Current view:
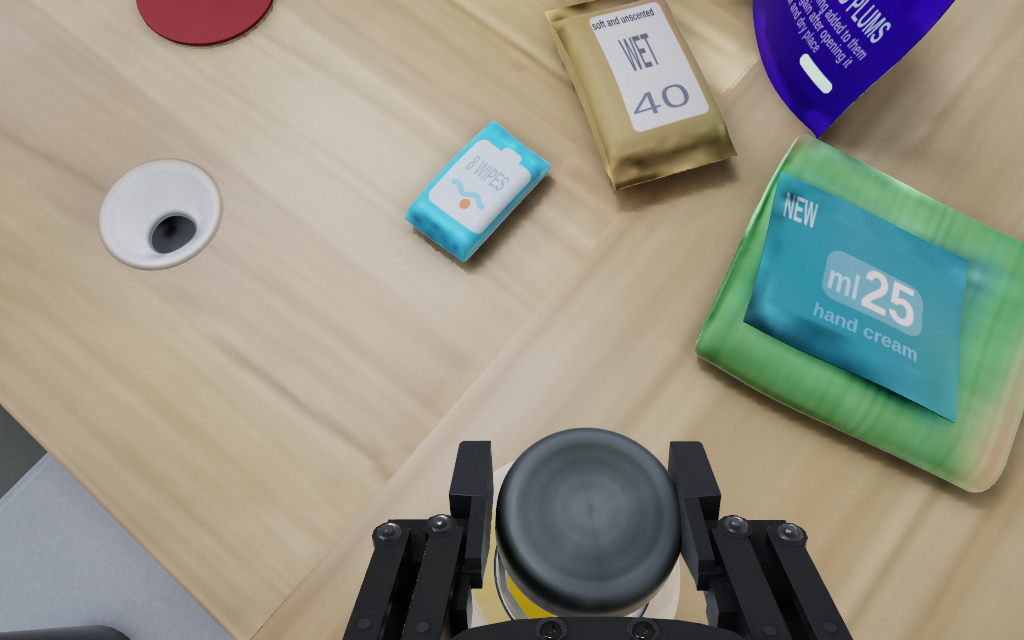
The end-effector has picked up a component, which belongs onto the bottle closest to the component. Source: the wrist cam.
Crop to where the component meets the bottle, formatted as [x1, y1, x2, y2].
[440, 310, 770, 640]
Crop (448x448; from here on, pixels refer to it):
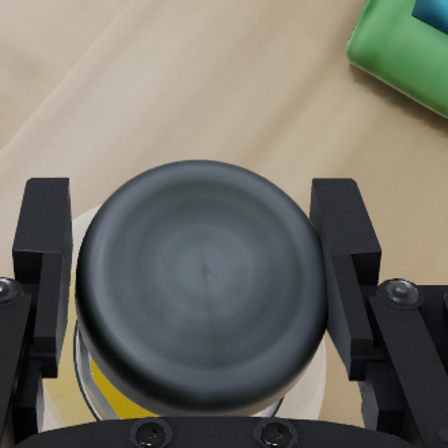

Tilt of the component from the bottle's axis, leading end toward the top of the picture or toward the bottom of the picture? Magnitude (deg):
14° down

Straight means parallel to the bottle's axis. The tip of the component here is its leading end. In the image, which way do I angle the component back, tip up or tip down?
Tip up
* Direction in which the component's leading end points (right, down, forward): [0.00, 0.53, 0.84]

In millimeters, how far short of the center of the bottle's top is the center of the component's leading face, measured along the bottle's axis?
Hard to tell from nearly end-on: probably 11 to 31 mm. A side view would settle it.
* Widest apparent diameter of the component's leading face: 253 px
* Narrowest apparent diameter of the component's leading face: 239 px

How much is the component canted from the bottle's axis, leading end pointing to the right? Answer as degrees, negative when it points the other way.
0

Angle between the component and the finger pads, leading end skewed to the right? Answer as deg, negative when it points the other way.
-1
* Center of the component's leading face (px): (198, 295)
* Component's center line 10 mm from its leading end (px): (203, 276)
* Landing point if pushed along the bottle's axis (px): (191, 301)
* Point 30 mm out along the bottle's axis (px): (192, 335)
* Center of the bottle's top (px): (176, 341)
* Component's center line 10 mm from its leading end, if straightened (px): (204, 291)

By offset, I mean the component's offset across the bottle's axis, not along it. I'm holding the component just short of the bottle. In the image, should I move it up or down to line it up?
down
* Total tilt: 14°
